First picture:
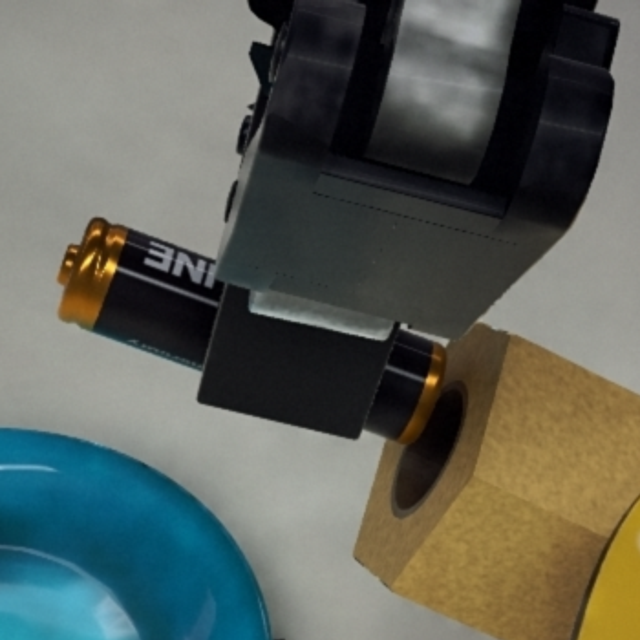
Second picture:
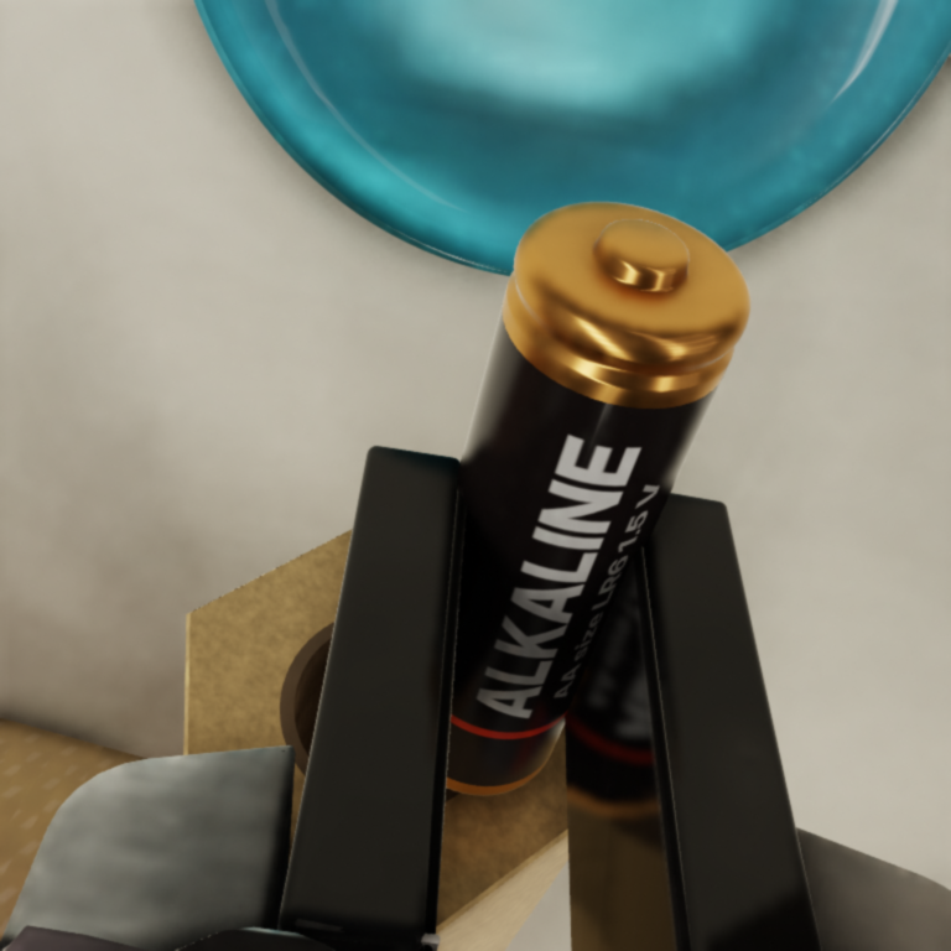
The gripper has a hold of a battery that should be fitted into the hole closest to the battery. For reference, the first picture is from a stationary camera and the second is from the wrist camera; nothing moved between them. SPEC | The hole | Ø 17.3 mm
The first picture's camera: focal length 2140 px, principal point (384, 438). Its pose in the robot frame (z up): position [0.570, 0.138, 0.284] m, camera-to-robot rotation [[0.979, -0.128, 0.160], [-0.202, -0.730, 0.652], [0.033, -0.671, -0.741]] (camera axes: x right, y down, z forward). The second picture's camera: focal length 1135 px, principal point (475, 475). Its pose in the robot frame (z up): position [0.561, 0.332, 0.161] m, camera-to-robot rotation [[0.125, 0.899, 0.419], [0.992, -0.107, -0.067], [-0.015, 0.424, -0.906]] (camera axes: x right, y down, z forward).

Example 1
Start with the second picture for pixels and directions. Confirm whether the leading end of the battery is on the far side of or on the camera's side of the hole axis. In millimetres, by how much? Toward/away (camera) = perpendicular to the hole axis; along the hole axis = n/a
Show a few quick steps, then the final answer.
The second picture: leading end at (473, 726), hole at (391, 705)
The first picture: leading end at (428, 396), hole at (428, 449)
Let g be the gap along the axis, d the offset away from the second picture's camera, and s the offset to the right in the second picture
s ≈ 7.4 mm
In the second picture it looks 0.0 mm out along the axis: 0.44 g + 0.89 d - 0.07 s = 0.0
In the first picture it looks 2.9 mm out along the axis: 0.95 g + 0.25 d + 0.18 s = 2.9
Solving: g = 1.7 mm, d = -0.3 mm
Answer: Camera's side, 0.3 mm

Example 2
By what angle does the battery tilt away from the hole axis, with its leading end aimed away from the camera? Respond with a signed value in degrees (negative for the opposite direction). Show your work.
If it were straight, the battery would be seen about 26° from end-on
It's seen about 34° from end-on
Its rear end leans 34 - 26 = 8° away from the camera, so its leading end points towards the camera
Answer: -8
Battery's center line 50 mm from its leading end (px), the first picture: (63, 262)
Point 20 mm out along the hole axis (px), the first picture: (291, 385)
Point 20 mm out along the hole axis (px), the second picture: (420, 588)
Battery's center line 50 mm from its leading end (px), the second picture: (644, 245)
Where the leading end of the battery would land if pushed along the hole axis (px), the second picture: (470, 734)
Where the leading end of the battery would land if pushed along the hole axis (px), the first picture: (439, 402)

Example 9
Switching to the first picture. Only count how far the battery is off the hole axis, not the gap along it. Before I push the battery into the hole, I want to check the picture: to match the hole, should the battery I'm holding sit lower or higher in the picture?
lower

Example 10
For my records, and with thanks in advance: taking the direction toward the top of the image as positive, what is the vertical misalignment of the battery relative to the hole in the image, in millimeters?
+6.1 mm
